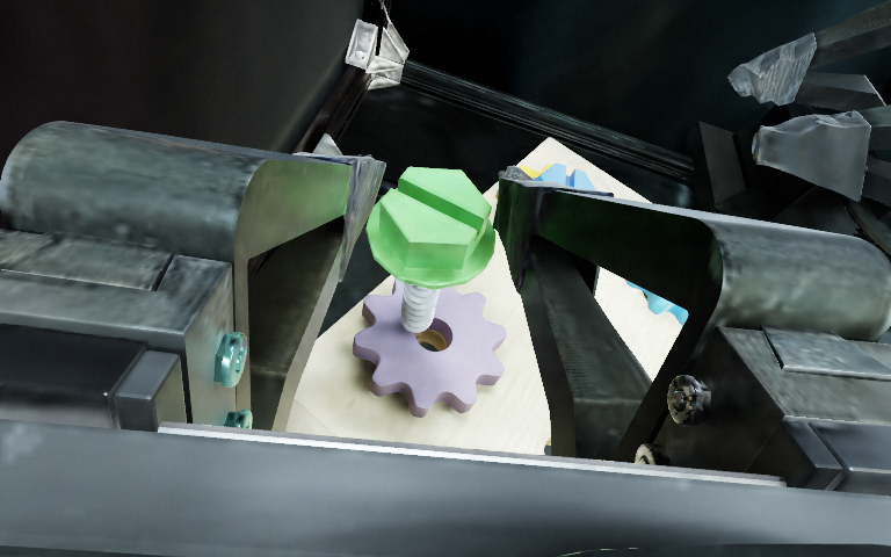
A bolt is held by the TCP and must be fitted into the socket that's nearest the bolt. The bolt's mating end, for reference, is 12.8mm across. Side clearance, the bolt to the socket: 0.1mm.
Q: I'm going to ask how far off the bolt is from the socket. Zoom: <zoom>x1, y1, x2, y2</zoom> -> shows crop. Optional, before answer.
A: <zoom>340, 190, 510, 360</zoom>
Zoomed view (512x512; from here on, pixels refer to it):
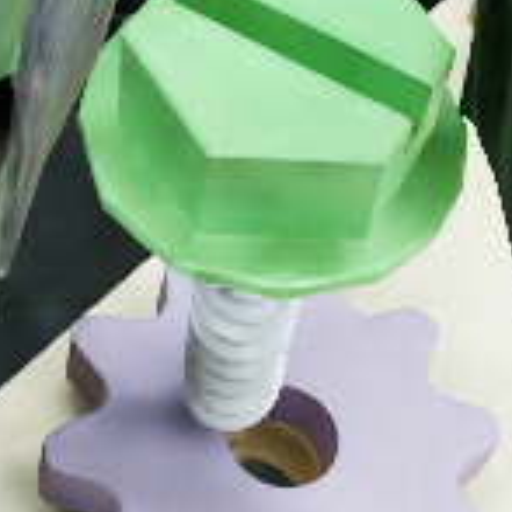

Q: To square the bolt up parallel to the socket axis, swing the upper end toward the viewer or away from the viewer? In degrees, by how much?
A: 5 deg away

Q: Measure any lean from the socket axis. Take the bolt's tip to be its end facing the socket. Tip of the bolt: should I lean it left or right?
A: Left.
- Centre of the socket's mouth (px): [282, 434]
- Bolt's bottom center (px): [229, 389]
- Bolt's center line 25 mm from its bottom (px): [250, 273]
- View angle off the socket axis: 32 deg
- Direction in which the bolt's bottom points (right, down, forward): [-0.13, 0.53, 0.84]
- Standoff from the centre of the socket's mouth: 2.9 mm
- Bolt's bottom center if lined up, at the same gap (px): [288, 421]
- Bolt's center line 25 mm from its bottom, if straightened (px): [275, 263]
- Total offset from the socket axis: 7.7 mm
